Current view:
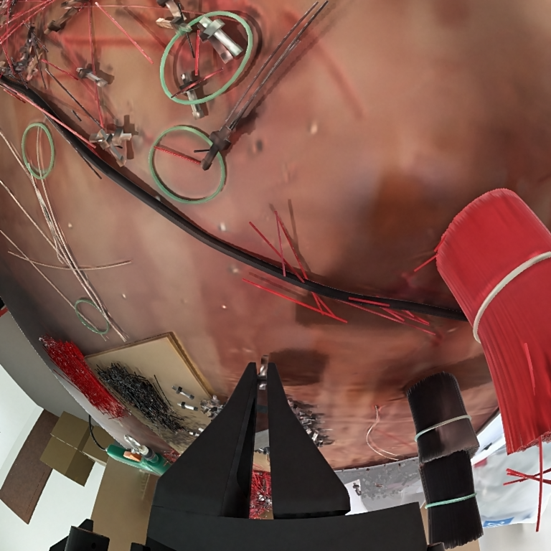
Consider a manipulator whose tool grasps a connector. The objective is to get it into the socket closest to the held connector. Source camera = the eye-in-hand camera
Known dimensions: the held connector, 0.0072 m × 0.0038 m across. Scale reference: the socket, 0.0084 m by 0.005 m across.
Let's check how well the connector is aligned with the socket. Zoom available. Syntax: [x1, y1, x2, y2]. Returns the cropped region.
[210, 330, 310, 430]
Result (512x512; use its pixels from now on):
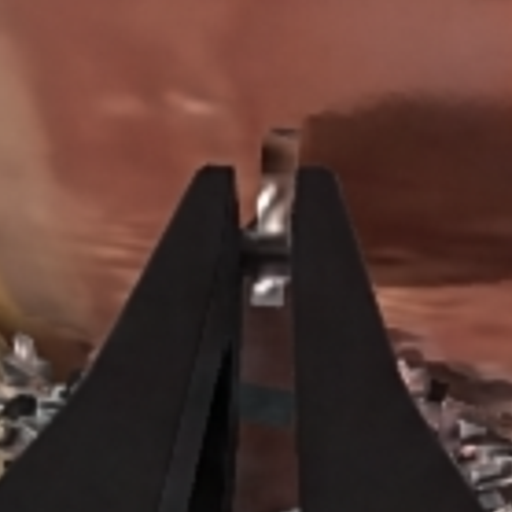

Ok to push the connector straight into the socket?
No. Swing the connector's tail end 18° nearer to the camera, pivoting on its leading end. Twist it 6° clockwise, as seen from its tail end. Then slide it straight in.

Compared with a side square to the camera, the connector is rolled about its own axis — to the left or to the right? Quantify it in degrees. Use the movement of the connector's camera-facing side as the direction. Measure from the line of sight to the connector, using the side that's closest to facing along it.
right, 1°

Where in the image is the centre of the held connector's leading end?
(267, 300)

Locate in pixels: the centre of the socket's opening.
(255, 403)

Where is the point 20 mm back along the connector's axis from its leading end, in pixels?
(281, 135)

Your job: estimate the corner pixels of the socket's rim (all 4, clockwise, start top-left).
(222, 378), (296, 391), (289, 429), (214, 415)

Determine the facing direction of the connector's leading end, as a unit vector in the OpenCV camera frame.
[-0.09, 0.95, 0.29]

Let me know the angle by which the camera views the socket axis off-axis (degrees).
27°

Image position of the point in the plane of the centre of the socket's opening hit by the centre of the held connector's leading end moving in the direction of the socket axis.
(254, 405)

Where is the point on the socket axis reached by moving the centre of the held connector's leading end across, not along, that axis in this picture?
(268, 299)

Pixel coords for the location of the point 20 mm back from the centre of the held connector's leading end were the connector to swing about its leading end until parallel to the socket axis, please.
(281, 184)
